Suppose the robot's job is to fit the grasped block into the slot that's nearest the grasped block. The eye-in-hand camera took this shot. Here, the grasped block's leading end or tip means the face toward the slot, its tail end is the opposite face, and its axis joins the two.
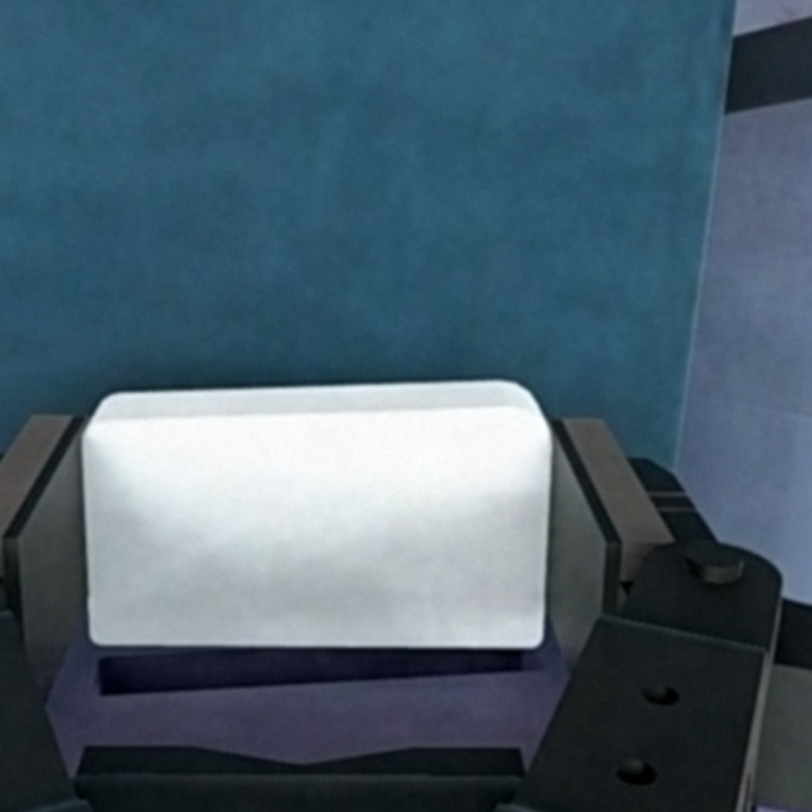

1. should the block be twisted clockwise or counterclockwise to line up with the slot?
counterclockwise

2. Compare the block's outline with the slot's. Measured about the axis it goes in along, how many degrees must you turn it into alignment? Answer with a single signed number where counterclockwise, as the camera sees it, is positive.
+7 degrees

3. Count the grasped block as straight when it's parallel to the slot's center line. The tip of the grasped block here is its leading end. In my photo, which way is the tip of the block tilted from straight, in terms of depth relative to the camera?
Away from the camera
